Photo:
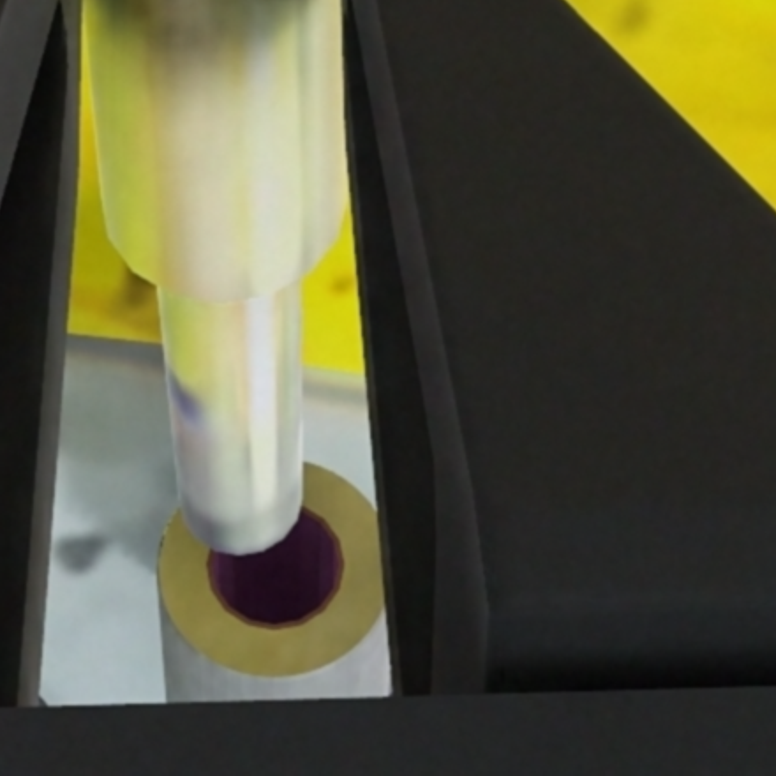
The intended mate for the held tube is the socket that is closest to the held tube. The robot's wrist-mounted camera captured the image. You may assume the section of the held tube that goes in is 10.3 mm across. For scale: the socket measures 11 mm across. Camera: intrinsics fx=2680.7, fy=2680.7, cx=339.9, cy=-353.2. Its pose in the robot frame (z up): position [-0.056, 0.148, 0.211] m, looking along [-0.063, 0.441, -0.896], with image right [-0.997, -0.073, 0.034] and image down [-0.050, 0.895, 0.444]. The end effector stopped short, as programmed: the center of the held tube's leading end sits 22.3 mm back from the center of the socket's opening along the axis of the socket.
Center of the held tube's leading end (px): (240, 502)
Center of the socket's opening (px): (275, 564)
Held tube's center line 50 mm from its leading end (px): (221, 118)
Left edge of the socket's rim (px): (212, 566)
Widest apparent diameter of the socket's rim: 126 px
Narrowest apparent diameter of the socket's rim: 116 px
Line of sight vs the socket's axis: 28°
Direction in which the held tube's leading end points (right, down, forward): [0.00, 0.74, 0.67]
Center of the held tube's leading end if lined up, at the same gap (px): (273, 432)
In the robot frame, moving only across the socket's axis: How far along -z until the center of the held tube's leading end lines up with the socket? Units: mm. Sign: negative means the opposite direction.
5.9
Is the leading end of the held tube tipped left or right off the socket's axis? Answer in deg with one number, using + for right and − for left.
1
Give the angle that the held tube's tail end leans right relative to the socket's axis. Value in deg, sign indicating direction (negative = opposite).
-1
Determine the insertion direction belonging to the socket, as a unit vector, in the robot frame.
[-0.07, 0.95, -0.30]
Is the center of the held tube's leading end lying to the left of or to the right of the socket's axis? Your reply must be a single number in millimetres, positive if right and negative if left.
-2.8
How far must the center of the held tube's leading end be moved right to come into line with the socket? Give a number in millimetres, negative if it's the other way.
2.8
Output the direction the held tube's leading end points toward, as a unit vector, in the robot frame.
[-0.08, 0.96, -0.27]
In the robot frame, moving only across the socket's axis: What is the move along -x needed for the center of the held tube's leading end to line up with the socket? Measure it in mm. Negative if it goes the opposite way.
2.6
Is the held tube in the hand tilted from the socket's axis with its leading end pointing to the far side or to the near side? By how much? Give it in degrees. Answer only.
Near side, 1°
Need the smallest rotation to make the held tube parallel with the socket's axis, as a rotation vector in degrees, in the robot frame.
[-1, 0, -1]
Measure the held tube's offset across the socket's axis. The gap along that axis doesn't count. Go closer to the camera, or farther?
Farther.
